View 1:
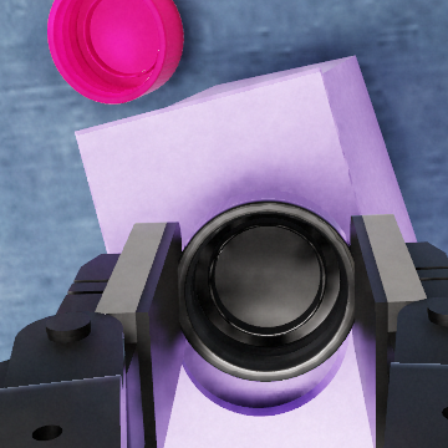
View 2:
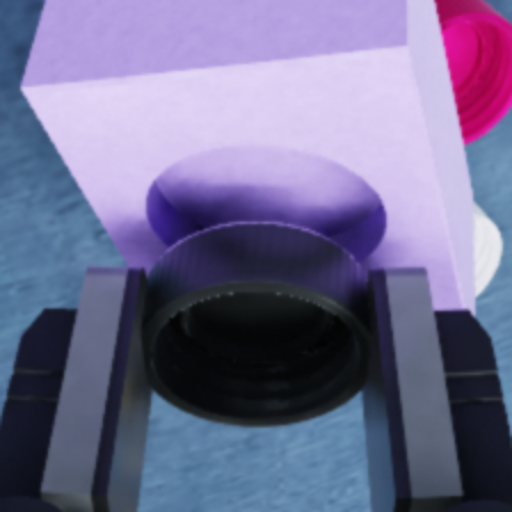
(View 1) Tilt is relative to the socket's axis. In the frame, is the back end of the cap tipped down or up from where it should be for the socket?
down
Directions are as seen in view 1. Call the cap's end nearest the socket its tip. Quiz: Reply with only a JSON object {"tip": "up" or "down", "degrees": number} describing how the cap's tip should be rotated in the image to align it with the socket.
{"tip": "down", "degrees": 11}
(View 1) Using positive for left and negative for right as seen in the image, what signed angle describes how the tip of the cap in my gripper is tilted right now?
-4°
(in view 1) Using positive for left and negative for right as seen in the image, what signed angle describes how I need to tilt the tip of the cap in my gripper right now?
4°
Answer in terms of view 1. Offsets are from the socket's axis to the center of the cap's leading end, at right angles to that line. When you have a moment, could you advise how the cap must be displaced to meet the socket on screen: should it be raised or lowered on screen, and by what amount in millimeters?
Lowered, 9.6 mm
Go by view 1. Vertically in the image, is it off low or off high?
High
